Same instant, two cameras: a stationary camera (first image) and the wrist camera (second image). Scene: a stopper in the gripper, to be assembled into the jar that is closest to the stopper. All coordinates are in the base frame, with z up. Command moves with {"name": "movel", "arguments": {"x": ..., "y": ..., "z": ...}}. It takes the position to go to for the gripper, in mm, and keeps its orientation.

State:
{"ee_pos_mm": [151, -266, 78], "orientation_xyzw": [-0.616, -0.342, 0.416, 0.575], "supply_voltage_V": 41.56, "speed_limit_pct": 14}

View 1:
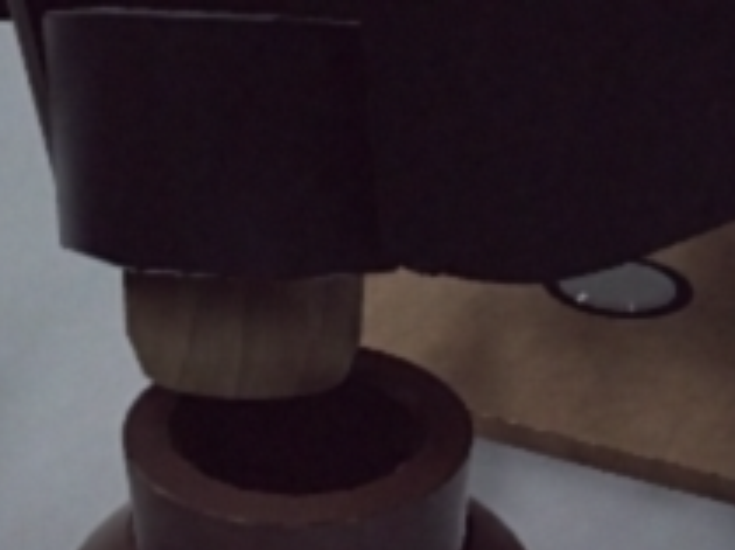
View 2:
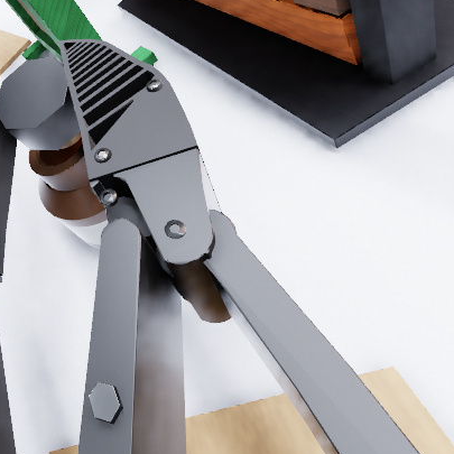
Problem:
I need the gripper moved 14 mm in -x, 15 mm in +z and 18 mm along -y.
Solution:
{"name": "movel", "arguments": {"x": 137, "y": -284, "z": 93}}
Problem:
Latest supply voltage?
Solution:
41.56 V
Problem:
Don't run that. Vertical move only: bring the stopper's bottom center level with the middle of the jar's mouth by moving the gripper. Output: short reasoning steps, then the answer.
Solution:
Now at [151, -266, 78]
Move by [0, 0, -4]
x: 151 + 0 = 151
y: -266 + 0 = -266
z: 78 - 4 = 74
So: {"name": "movel", "arguments": {"x": 151, "y": -266, "z": 74}}
